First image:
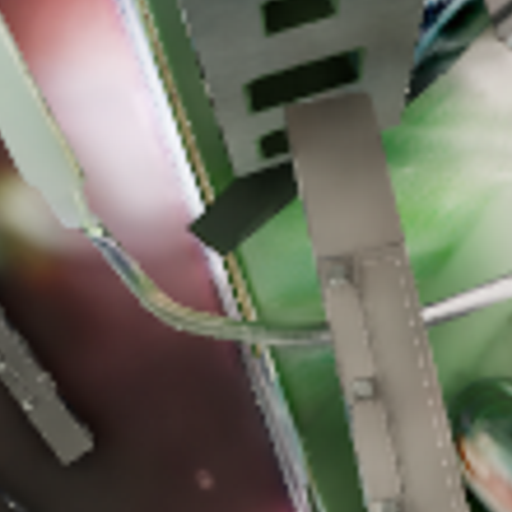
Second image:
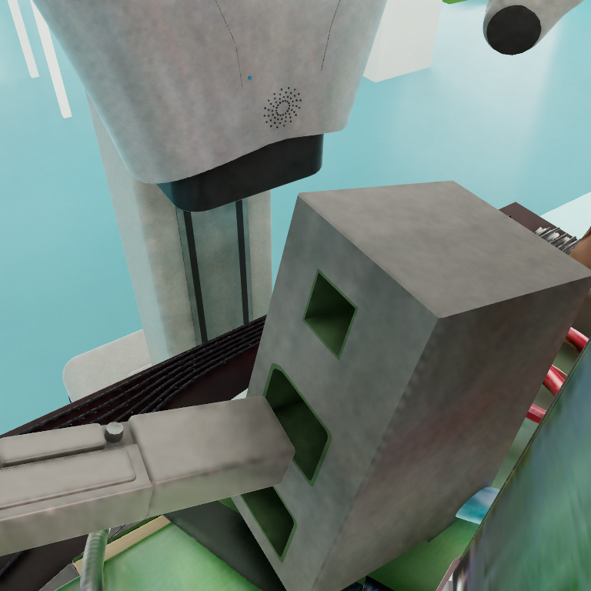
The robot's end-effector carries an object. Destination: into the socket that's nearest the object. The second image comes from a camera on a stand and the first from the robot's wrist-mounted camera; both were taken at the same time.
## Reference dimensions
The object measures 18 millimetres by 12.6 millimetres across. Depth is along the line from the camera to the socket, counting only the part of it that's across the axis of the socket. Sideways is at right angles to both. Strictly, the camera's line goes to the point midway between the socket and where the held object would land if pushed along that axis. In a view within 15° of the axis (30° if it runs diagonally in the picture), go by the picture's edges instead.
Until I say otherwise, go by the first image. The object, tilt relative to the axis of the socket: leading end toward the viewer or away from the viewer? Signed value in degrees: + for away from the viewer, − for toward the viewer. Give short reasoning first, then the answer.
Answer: If it were straight, the object would be seen about 71° from end-on
It's seen about 66° from end-on
Its rear end leans 71 - 66 = 5° toward the viewer, so its leading end points away from the viewer
Answer: +5
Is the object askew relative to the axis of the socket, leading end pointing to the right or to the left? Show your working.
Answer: Leading end at (327, 108)
50 mm back along its center line: (379, 341)
If it were straight, that would be at (404, 337)
The difference has a component of 25.5 px to the left
At about 5.06 px/mm, that's 25.5 / 5.06 = 5.0 mm
Its rear end leans asin(5.0 / 50) = 6° that way, so its leading end points to the right
Answer: Right
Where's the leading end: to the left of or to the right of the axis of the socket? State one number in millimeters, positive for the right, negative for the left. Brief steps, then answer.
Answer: Leading end at (327, 108), socket at (304, 81)
Gap along the axis ≈ 7.1 mm
Pushed straight in, it lands at (316, 77)
Its miss has a component of 12.3 px to the right
Scale that way ≈ 4.84 px/mm
Offset = 12.3 / 4.84 = 2.5 mm
Answer: +2.5
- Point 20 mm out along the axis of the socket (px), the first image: (334, 170)
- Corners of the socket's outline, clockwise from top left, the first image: (246, 81), (360, 46), (357, 80), (253, 113)
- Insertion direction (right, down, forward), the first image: [-0.31, -0.94, 0.13]
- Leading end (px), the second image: (273, 438)
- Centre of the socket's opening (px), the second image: (292, 422)
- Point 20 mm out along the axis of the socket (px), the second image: (220, 447)
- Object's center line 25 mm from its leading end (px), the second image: (172, 458)
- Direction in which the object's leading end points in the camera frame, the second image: [0.84, -0.04, 0.54]
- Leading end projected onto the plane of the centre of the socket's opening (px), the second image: (298, 429)
